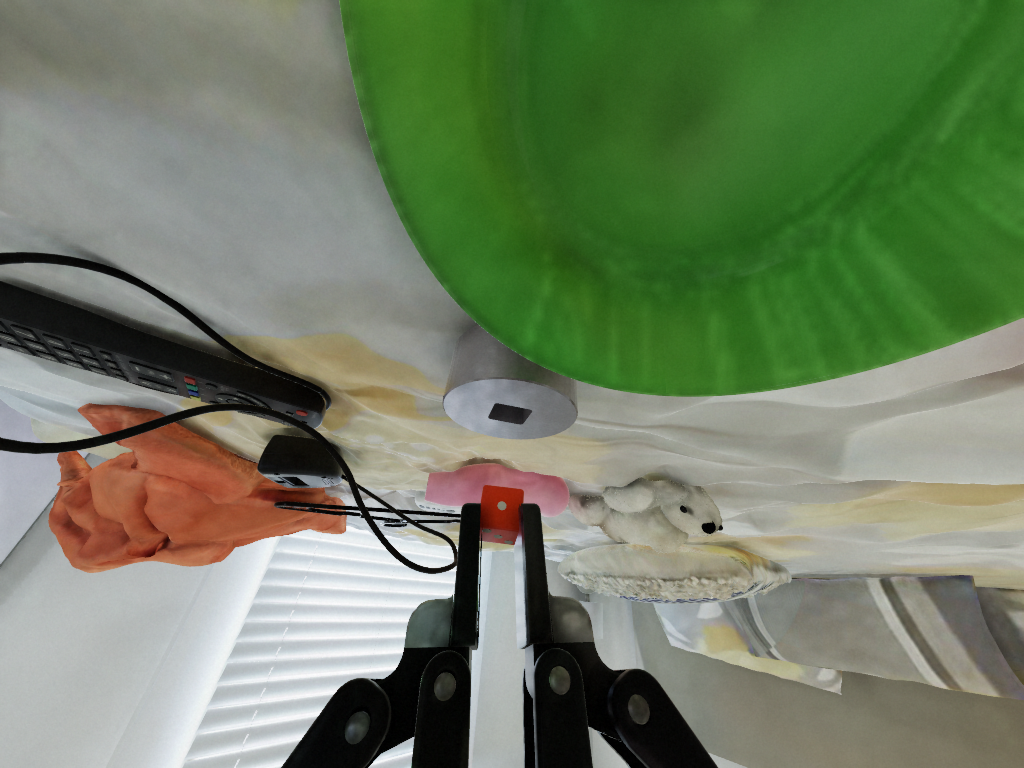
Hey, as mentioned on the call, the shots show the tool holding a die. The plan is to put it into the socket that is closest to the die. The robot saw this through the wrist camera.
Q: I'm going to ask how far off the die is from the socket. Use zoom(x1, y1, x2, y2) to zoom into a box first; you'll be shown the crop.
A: zoom(420, 350, 620, 550)
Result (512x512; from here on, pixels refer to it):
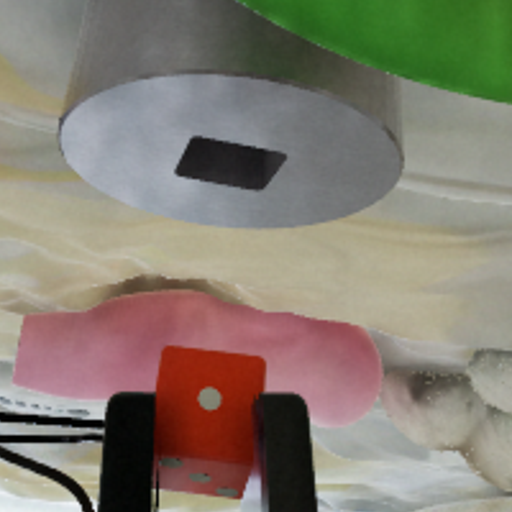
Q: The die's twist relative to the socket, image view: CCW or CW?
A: CCW
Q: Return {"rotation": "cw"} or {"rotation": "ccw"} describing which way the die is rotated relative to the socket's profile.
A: {"rotation": "ccw"}
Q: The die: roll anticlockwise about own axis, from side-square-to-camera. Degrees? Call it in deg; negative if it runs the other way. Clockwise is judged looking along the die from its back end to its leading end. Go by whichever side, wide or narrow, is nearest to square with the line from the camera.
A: -2
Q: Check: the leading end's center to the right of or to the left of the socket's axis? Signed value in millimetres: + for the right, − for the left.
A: 0
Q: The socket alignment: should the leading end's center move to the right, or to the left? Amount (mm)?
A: 0 mm
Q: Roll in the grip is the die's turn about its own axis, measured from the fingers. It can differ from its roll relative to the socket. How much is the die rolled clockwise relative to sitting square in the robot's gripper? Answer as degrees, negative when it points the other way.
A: 0
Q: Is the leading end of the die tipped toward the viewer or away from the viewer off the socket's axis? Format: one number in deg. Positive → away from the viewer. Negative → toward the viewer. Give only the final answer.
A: 14
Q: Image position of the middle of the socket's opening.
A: [229, 165]
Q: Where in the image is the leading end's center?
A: [211, 371]
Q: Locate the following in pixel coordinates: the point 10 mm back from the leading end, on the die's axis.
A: [204, 437]
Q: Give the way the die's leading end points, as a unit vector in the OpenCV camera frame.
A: [0.08, -0.70, 0.71]
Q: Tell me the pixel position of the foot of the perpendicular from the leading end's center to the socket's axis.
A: [209, 367]
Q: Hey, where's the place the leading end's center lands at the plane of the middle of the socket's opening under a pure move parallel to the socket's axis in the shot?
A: [230, 170]
